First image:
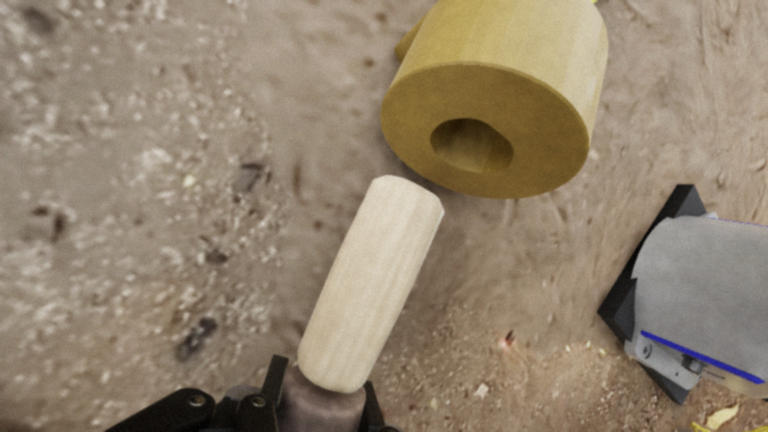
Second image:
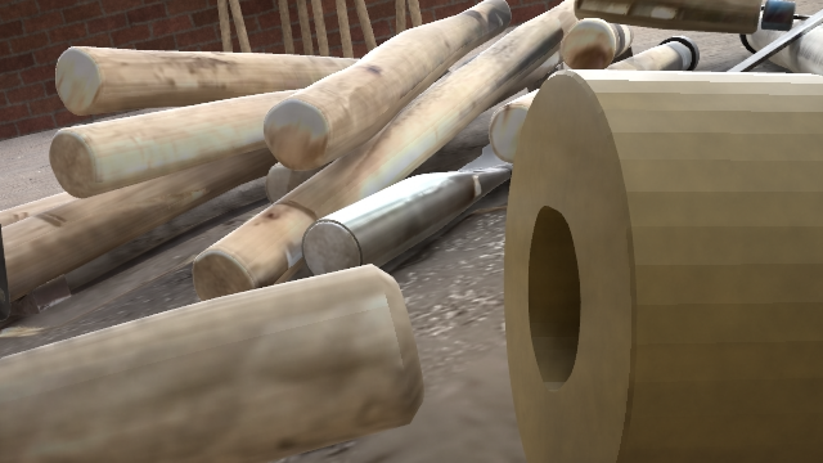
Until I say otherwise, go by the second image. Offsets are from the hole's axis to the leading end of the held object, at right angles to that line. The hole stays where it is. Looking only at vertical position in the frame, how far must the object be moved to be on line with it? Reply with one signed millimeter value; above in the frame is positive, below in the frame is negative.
+8 mm

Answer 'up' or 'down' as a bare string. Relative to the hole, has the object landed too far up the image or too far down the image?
down

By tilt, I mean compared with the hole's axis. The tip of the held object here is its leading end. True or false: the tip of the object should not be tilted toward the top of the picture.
True

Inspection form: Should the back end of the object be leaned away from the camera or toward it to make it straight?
The back end should be leaned 3° away from the camera.

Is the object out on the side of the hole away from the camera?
Yes

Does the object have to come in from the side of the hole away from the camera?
Yes

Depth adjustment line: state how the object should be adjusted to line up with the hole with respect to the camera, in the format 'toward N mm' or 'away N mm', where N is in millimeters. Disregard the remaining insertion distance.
toward 19 mm
